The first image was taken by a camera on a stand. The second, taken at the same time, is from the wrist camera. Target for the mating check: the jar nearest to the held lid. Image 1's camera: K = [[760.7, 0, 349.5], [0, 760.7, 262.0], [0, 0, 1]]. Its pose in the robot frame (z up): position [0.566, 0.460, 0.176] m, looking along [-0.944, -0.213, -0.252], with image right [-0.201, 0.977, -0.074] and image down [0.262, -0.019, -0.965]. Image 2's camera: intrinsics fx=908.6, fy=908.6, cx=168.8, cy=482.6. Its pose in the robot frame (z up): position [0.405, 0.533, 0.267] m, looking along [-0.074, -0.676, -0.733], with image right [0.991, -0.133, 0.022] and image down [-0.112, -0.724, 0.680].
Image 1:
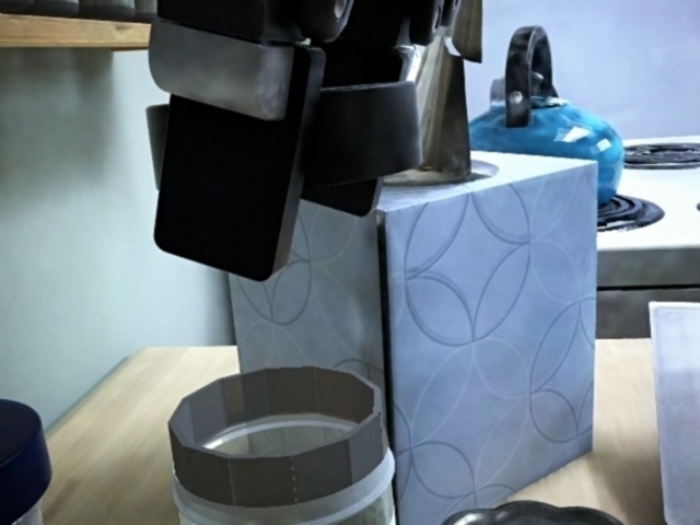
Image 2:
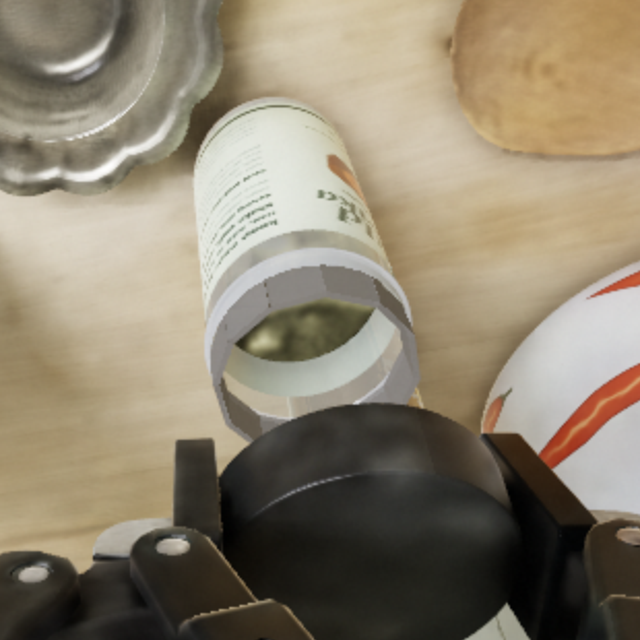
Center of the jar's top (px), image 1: [277, 405]
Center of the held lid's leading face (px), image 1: [290, 173]
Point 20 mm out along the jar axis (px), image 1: [267, 316]
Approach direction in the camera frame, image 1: [0.07, 0.96, 0.25]
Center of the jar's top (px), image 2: [316, 382]
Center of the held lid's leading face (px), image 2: [351, 516]
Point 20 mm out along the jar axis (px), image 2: [330, 441]
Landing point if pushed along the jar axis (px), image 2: [312, 354]
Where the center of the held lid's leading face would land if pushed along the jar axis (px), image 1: [312, 404]

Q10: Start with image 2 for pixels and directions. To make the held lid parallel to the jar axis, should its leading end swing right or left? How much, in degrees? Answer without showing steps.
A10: Left, 1.2°

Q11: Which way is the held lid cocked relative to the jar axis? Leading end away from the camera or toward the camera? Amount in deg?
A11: Toward, 1.0°

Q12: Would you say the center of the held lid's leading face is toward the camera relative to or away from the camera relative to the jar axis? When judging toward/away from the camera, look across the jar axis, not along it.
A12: Toward

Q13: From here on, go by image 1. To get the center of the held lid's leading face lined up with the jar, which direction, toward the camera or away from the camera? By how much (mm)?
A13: Away, 1.7 mm
